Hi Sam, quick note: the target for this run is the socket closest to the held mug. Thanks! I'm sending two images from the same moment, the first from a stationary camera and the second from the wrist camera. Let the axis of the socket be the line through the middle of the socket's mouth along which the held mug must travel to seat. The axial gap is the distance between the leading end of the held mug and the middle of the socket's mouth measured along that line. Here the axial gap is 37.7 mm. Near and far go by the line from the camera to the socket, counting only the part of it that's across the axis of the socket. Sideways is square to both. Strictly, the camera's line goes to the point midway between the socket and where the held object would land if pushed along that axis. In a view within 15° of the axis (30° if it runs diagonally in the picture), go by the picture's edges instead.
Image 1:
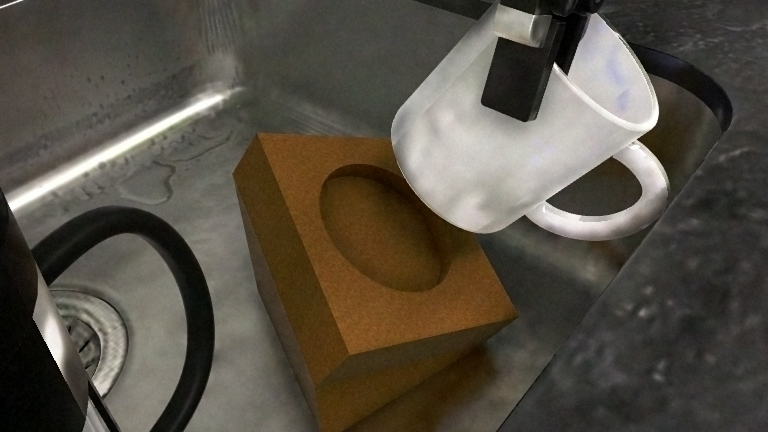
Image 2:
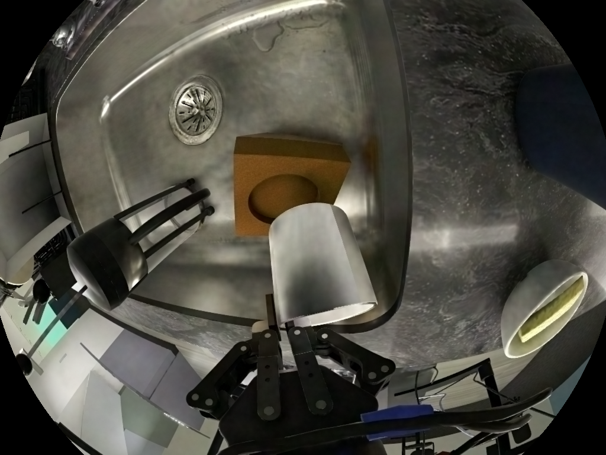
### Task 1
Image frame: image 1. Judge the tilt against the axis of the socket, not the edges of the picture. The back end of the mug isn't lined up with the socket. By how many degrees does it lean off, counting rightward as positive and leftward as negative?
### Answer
+5°

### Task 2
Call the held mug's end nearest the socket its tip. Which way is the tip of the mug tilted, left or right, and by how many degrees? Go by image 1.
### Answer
Left, 5 degrees

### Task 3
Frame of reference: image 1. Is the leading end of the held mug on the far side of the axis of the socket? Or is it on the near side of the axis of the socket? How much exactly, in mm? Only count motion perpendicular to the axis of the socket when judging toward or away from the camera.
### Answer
Far side, 19 mm

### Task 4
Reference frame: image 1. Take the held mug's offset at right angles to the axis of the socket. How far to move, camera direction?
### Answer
19 mm toward the camera.
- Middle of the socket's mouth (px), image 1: (388, 224)
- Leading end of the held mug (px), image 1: (451, 168)
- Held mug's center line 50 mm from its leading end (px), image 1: (523, 106)
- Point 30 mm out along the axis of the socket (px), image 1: (421, 189)
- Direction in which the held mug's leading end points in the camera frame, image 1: [-0.57, 0.51, 0.65]
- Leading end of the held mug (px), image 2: (308, 226)
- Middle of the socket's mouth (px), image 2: (284, 202)
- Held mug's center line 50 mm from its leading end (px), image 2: (319, 274)
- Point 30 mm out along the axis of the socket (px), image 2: (287, 224)
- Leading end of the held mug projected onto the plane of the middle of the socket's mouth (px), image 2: (302, 198)
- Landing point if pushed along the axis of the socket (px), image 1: (410, 212)

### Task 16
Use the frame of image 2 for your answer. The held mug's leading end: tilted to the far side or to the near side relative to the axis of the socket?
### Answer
Near side

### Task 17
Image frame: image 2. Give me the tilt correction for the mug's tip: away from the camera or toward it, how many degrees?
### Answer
Away from the camera, 5°
